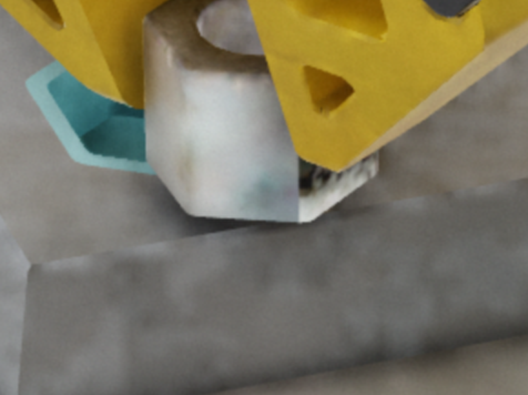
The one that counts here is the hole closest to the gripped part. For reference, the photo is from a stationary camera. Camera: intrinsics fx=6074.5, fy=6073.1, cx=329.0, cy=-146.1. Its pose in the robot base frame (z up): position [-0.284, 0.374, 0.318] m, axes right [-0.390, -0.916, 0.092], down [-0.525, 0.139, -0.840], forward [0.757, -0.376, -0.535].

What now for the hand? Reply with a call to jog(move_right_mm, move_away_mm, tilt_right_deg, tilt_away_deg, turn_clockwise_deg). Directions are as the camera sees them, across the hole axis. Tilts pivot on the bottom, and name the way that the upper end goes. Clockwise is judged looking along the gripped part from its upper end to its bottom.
jog(-8.6, 11.8, 6, -3, 0)

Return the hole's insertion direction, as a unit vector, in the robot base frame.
[0.00, 0.00, -1.00]

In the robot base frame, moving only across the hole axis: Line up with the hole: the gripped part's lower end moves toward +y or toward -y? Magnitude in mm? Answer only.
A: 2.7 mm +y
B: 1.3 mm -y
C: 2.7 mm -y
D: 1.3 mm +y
A

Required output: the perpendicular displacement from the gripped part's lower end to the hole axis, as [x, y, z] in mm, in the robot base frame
[14.3, 2.7, 0.0]

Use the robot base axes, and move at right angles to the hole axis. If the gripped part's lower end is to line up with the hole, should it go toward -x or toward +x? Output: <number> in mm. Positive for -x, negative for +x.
-14.3

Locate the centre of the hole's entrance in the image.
(166, 102)

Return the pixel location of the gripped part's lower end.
(261, 164)

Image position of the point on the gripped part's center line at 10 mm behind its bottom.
(260, 62)

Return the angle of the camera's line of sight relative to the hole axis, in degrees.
55 degrees

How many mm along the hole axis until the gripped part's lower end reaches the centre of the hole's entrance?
2.9 mm

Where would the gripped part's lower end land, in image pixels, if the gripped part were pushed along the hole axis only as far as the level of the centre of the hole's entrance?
(258, 191)
